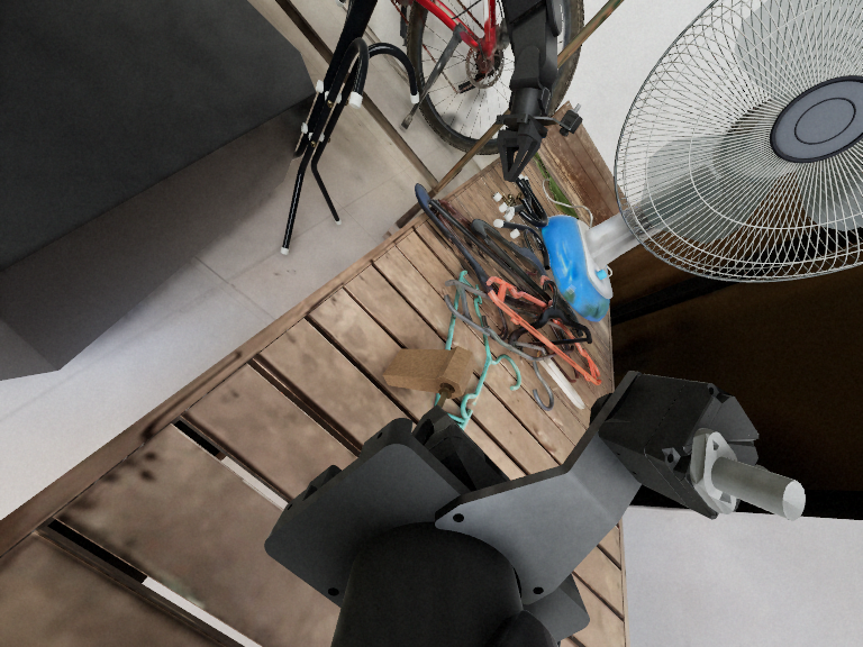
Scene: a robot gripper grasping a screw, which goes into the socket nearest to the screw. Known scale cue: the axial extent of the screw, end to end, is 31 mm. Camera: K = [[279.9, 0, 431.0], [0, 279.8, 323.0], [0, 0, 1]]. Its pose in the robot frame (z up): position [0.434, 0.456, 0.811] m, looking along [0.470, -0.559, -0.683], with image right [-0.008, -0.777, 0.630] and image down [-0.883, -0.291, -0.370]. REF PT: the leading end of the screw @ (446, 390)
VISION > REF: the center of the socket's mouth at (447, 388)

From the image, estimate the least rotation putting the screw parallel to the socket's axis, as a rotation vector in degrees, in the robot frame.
[-2, -4, 2]
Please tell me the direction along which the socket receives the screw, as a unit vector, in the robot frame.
[0.85, -0.52, 0.00]
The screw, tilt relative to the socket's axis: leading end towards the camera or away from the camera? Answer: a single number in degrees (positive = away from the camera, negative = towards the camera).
5
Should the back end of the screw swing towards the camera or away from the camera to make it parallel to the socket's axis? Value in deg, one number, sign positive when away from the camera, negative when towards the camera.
5
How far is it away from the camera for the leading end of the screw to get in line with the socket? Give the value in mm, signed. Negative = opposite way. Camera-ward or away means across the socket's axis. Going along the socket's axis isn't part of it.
3.1
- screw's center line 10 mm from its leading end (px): (441, 400)
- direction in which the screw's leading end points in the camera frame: [0.38, -0.54, 0.75]
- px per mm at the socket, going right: 1.3
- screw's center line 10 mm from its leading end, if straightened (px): (441, 401)
